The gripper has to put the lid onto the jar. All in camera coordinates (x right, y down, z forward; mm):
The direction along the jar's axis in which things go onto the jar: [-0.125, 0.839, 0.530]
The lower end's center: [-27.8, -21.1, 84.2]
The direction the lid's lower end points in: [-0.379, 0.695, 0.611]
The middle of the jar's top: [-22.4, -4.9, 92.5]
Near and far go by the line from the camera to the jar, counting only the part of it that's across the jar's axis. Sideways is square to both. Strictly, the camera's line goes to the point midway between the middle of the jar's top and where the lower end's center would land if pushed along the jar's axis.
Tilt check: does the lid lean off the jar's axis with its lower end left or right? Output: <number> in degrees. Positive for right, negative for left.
-13
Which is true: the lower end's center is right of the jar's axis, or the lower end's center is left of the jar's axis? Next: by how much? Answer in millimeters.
7 mm left
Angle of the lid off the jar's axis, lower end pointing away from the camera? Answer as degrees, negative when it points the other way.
12
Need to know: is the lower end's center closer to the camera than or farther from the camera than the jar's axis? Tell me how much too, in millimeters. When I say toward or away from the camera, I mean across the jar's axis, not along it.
3 mm farther
